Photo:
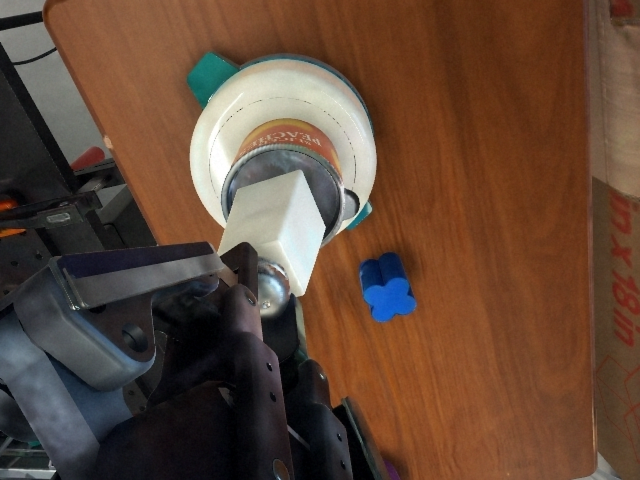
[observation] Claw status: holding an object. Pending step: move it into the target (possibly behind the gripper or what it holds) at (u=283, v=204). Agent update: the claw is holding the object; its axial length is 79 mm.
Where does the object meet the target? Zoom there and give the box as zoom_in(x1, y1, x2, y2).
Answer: zoom_in(180, 130, 390, 340)
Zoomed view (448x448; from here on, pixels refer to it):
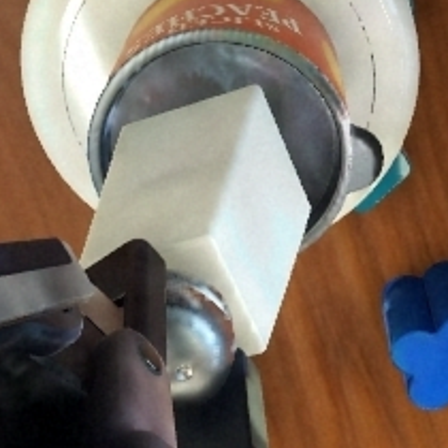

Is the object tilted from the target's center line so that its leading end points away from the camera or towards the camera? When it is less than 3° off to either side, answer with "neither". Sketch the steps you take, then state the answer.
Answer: Leading end at x=218, y=167
50 mm back along its center line: x=183, y=288
If it were straight, that would be at x=204, y=272
The difference has a component of 20.1 px away from the camera
At about 4.45 px/mm, that's 20.1 / 4.45 = 4.5 mm
Its tail end leans asin(4.5 / 50) = 5° that way, so its leading end points towards the camera
=> towards

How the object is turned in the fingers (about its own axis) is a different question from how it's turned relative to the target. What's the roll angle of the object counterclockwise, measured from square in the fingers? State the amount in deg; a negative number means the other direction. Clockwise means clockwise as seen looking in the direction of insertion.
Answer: -14

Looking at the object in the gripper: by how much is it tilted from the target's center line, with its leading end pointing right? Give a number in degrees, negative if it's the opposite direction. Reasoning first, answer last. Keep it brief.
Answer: Leading end at x=218, y=167
50 mm back along its center line: x=183, y=288
If it were straight, that would be at x=204, y=272
The difference has a component of 19.8 px left
At about 5.18 px/mm, that's 19.8 / 5.18 = 3.8 mm
Its tail end leans asin(3.8 / 50) = 4° that way, so its leading end points right
=> 4
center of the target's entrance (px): x=221, y=159
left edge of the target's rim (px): x=101, y=143
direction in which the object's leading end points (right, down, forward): [0.07, -0.53, 0.85]
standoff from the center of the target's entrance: 5.0 mm
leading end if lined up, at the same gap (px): x=220, y=167
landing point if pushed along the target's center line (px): x=219, y=159
